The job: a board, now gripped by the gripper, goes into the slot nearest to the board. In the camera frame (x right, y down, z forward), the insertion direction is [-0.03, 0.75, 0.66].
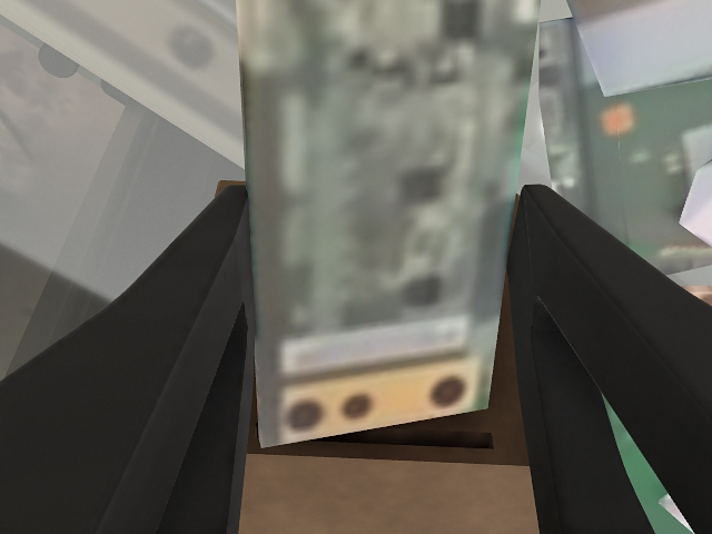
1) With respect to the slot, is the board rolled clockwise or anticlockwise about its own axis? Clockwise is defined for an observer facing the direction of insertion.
Anticlockwise
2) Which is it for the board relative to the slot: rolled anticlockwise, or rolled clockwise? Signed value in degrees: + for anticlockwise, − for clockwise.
17
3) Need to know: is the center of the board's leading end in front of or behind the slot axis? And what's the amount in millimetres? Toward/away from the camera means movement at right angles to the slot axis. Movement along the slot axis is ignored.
0 mm
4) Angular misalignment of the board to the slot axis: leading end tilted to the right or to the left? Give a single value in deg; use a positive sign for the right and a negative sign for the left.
2
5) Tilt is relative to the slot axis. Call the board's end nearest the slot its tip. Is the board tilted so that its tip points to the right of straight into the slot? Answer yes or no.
yes
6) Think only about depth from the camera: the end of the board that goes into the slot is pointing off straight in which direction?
Toward the camera
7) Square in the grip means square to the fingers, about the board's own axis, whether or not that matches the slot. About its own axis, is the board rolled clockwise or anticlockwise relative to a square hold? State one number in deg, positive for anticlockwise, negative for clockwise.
14
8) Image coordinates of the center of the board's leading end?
(376, 423)
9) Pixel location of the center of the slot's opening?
(373, 435)
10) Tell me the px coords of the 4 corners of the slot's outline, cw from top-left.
(256, 422), (491, 432), (493, 449), (253, 438)
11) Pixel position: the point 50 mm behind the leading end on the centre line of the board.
(390, 94)
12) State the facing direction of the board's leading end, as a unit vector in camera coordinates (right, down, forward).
[-0.02, 0.85, 0.52]
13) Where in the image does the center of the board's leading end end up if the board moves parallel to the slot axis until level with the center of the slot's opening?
(375, 435)
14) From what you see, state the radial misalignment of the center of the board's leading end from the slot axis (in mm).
0 mm
